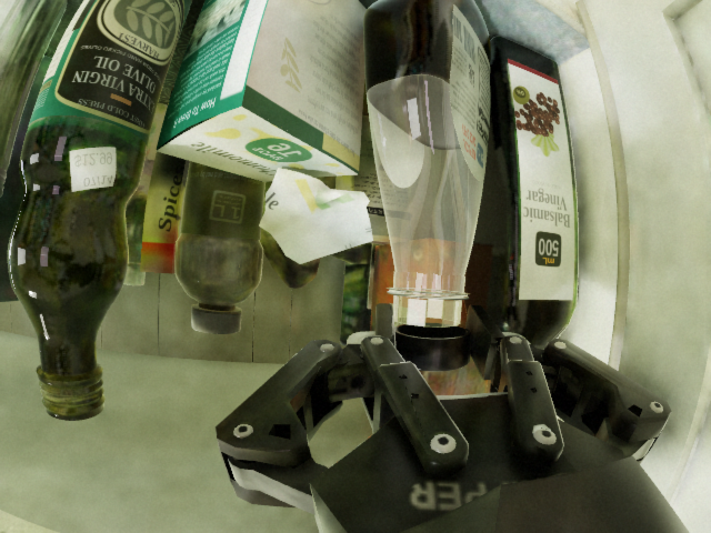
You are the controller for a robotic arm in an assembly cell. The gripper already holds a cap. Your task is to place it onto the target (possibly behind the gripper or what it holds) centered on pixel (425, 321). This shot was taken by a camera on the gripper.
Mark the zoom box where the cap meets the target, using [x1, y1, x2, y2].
[360, 270, 530, 440]
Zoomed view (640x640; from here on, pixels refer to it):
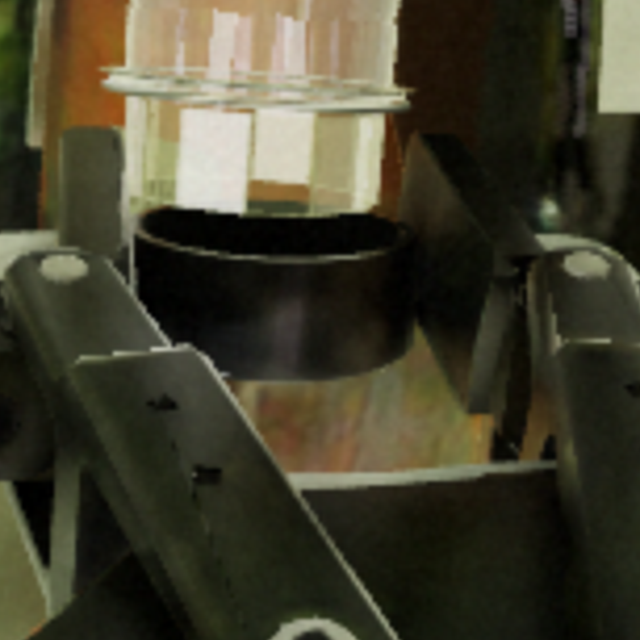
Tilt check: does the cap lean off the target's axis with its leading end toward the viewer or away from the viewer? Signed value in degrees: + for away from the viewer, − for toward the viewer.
-3
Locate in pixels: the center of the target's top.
(248, 195)
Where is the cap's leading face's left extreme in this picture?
(125, 218)
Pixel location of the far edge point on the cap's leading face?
(272, 195)
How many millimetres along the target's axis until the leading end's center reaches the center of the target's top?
3.5 mm
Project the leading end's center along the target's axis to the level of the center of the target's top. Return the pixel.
(274, 197)
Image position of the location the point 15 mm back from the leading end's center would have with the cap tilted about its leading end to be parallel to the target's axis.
(259, 336)
